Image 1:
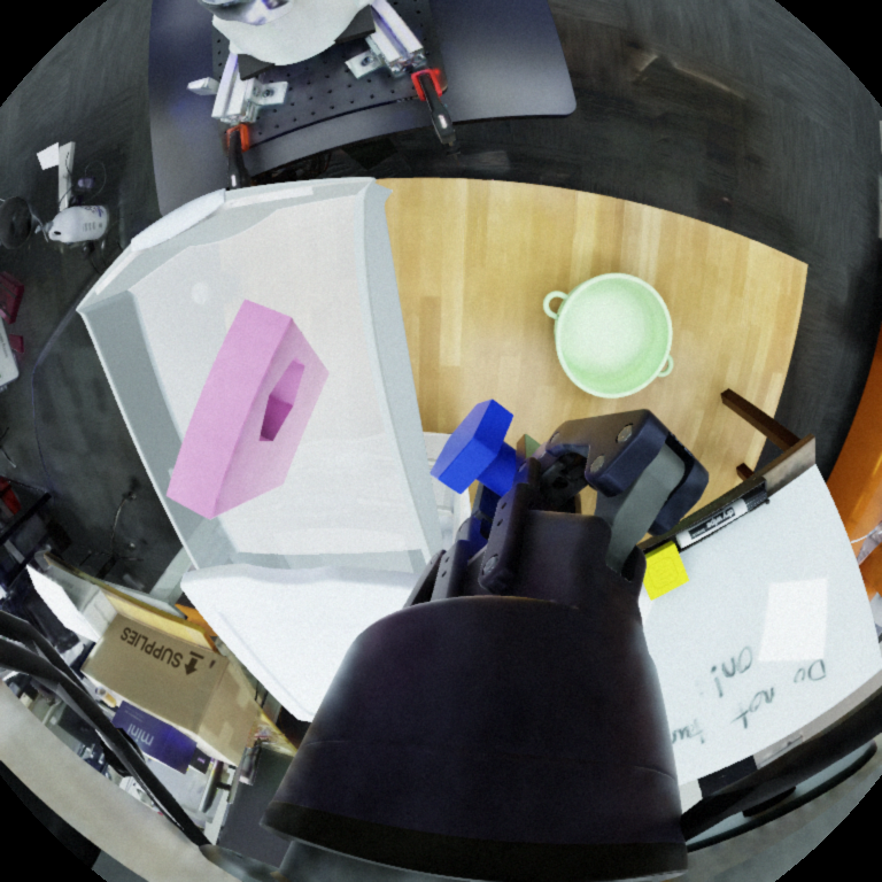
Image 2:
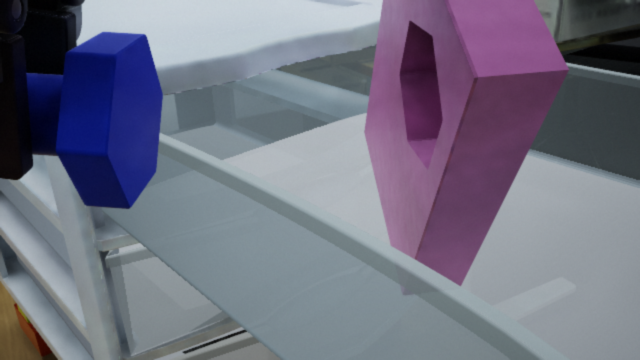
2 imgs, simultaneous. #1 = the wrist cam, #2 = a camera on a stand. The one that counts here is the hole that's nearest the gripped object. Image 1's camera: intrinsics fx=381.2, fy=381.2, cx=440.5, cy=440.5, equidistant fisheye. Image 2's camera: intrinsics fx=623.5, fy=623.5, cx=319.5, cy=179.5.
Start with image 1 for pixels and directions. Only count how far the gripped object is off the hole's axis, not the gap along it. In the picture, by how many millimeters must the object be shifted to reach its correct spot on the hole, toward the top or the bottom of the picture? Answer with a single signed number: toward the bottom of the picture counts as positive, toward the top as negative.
+17.5 mm

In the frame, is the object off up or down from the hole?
up

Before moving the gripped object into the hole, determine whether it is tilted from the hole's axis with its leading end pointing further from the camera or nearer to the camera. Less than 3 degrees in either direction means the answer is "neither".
neither

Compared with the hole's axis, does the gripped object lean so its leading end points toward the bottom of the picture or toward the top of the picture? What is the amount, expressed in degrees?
up, 12 degrees

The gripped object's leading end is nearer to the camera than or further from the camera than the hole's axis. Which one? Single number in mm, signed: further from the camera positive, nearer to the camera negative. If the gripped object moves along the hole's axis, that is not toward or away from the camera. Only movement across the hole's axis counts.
-17.1

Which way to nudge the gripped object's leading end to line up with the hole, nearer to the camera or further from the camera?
further

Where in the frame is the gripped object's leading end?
(459, 437)

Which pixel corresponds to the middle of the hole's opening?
(282, 401)

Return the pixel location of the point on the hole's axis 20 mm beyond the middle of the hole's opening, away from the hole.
(317, 416)

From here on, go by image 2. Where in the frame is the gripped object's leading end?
(138, 120)

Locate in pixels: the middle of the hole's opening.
(418, 94)

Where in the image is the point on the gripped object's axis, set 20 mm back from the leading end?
(68, 116)

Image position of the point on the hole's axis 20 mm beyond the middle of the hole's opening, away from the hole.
(359, 99)

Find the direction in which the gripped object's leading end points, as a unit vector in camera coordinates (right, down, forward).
[1.00, 0.06, -0.02]

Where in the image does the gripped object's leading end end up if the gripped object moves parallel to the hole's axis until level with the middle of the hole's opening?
(441, 94)

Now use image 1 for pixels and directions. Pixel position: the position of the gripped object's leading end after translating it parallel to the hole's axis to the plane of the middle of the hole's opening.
(288, 364)

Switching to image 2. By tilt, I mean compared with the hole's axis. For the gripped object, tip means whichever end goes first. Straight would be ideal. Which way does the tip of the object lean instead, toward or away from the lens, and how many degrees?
Toward the lens, 9°

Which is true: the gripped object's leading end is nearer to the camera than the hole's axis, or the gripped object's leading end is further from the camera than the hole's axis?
nearer

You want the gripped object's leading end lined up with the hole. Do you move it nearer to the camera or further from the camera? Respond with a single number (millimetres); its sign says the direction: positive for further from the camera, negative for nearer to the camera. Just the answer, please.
24.5

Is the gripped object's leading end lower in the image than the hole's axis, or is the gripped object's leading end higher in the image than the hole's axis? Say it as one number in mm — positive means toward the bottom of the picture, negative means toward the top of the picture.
0.7

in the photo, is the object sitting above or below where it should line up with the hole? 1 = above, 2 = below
2
